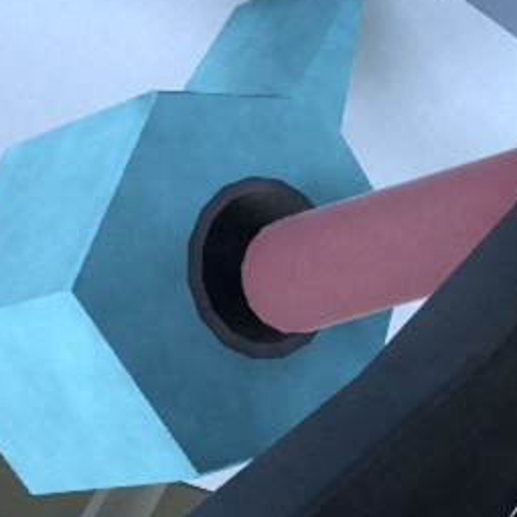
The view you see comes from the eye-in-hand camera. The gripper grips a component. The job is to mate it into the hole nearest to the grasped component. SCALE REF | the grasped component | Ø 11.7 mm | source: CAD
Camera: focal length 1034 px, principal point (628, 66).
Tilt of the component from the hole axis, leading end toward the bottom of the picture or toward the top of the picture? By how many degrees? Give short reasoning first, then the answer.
Leading end at (277, 280)
20 mm back along its center line: (417, 237)
If it were straight, that would be at (420, 248)
The difference has a component of 11.4 px toward the top of the picture
At about 10.7 px/mm, that's 11.4 / 10.7 = 1.1 mm
Its tail end leans asin(1.1 / 20) = 3° that way, so its leading end points toward the bottom of the picture
Answer: 3° down
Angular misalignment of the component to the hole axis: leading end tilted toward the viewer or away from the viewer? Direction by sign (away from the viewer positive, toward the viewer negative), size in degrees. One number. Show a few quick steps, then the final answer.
Leading end at (277, 280)
20 mm back along its center line: (417, 237)
If it were straight, that would be at (420, 248)
The difference has a component of 0.1 px toward the viewer
At about 7.37 px/mm, that's 0.1 / 7.37 = 0.0 mm
Its tail end leans asin(0.0 / 20) = 0° that way
Answer: 0
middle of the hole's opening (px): (267, 266)
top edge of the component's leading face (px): (266, 228)
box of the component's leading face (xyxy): [232, 228, 319, 333]
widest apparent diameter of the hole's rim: 152 px
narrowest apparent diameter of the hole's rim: 123 px
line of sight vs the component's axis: 40°
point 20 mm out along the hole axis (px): (407, 232)
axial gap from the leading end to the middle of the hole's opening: 1.4 mm
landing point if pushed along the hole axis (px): (268, 282)
